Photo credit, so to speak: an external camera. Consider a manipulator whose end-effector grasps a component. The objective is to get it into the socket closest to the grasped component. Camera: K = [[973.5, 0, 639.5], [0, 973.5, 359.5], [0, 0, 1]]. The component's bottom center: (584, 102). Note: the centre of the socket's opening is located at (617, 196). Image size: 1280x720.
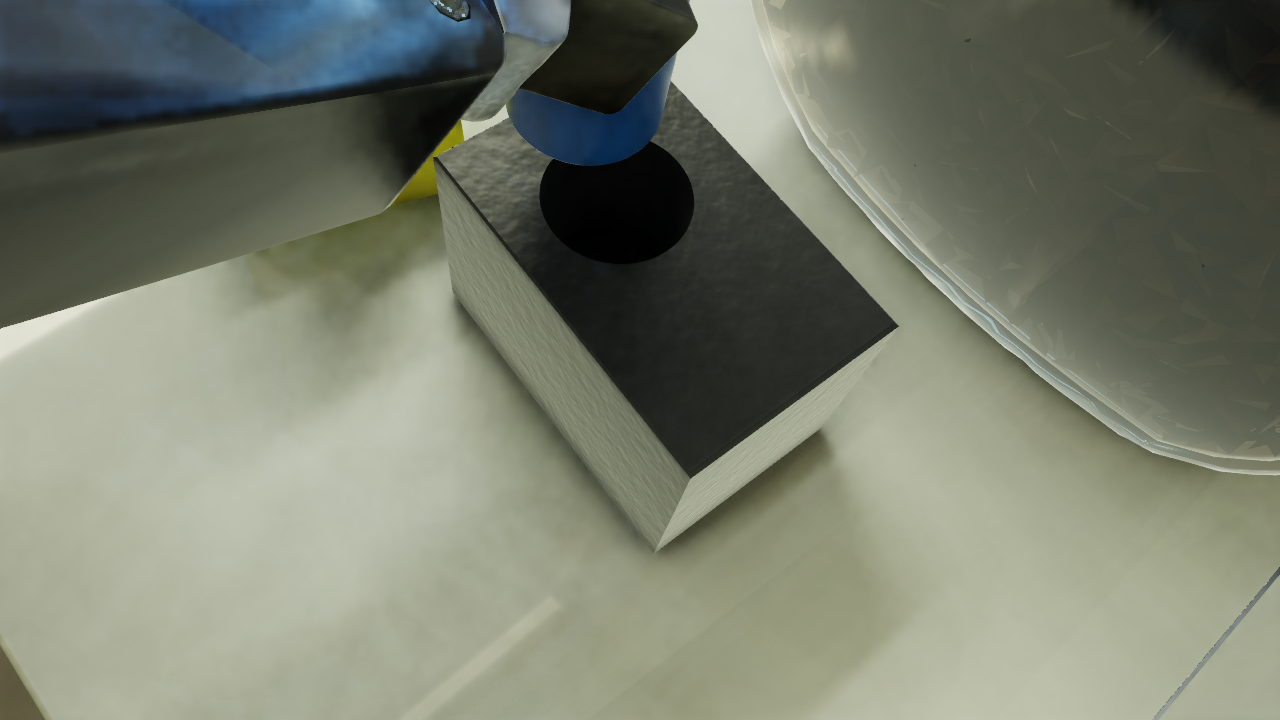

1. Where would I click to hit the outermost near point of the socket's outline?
(610, 263)
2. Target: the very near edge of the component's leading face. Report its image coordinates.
(576, 166)
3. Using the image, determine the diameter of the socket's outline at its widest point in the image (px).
155 px
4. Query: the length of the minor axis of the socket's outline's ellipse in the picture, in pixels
129 px
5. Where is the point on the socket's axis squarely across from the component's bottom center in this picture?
(625, 140)
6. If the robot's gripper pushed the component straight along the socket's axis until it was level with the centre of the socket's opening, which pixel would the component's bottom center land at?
(579, 160)
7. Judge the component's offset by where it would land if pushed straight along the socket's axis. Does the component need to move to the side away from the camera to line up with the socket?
No
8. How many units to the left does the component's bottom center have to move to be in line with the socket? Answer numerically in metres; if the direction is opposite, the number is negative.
-0.008
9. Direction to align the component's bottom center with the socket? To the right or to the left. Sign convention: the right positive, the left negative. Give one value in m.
+0.008
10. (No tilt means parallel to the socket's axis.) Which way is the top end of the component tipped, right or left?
It's tipped right.
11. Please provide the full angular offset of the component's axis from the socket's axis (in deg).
2 degrees
